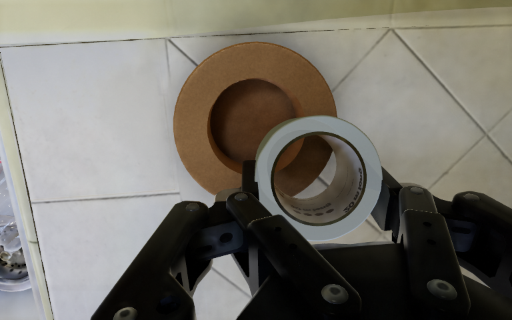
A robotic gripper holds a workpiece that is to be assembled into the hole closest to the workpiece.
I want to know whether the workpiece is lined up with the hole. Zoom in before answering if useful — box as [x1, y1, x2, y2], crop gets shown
[160, 0, 460, 300]
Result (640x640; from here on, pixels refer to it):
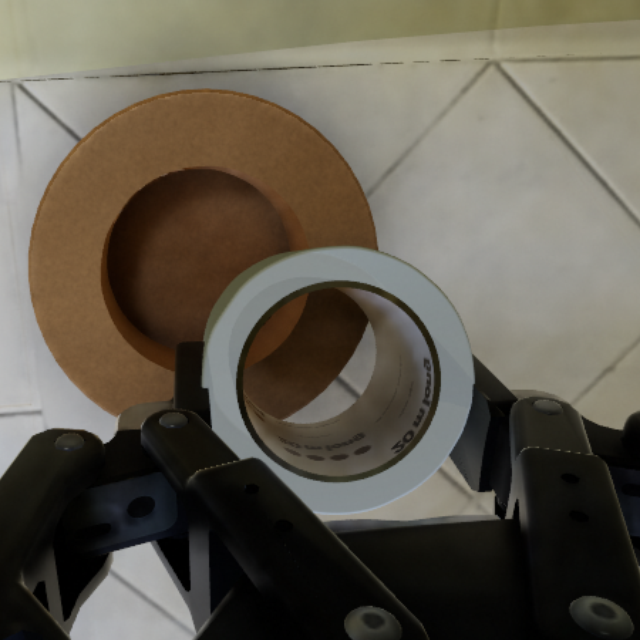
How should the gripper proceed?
Swing the workpiece's back end 4.5 degrees right and 6.6 degrees down in the image, pivoting on its leading end. Move the workpiece 26.7 mm left and 21.5 mm up in the image. Then push it straight in.
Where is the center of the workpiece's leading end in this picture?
(304, 353)
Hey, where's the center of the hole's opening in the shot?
(207, 274)
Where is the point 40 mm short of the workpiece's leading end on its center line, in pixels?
(331, 377)
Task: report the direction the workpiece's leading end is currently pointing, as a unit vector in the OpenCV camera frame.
[0.00, -0.11, 0.99]
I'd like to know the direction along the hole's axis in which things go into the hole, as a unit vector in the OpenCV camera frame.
[-0.08, -0.22, 0.97]
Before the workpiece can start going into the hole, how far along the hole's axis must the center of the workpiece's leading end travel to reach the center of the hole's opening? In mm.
Hard to tell from nearly end-on: probably 0 to 15 mm. A look from the side would settle it.
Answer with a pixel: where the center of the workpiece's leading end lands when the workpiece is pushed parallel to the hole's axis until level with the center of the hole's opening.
(300, 349)
